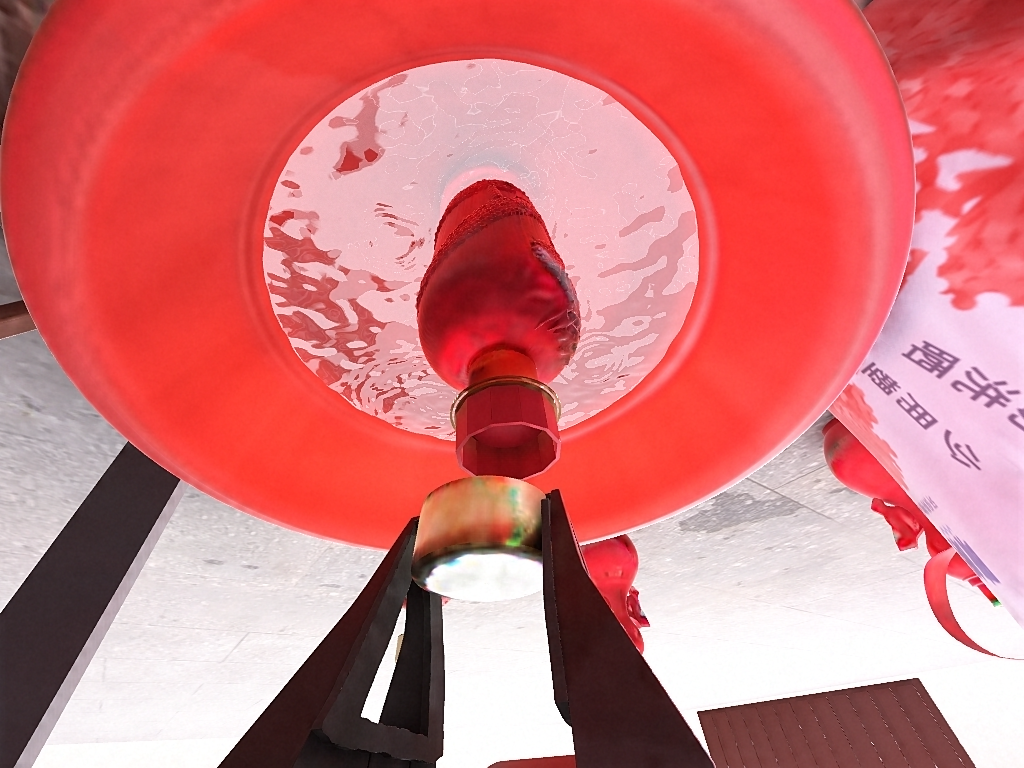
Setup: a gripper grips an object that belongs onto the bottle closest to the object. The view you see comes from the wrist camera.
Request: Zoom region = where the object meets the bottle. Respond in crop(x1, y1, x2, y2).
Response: crop(360, 410, 620, 670)
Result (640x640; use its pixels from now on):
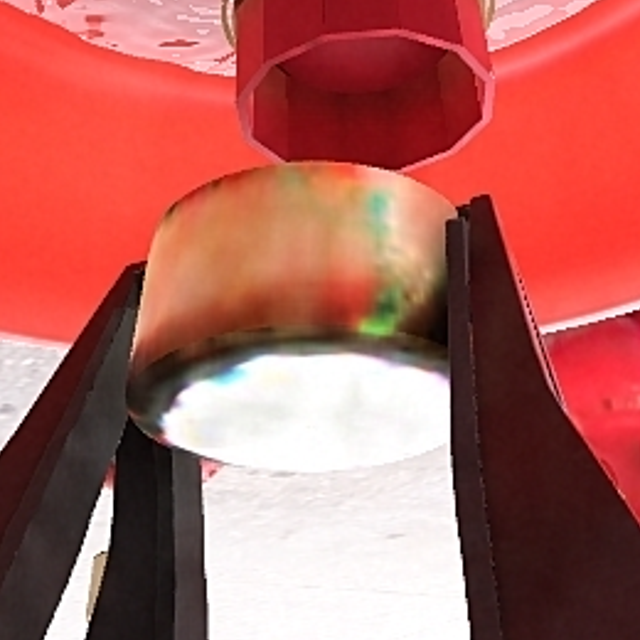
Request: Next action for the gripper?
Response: Swing the object's back end 2.9° to the far side, pivoting on its leading end. Shift the object 9 mm right and 6 mm to the near side. Then push it straight on.
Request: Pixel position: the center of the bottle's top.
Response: [366, 111]
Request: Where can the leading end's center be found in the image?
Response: [311, 248]
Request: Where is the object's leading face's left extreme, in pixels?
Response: [153, 255]
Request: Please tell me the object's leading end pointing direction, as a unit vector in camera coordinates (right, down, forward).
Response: [-0.05, -0.68, 0.73]
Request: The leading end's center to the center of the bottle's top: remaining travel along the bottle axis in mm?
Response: 18 mm
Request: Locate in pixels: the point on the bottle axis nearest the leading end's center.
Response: [375, 222]
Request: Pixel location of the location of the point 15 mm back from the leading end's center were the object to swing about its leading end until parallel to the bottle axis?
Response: [315, 354]
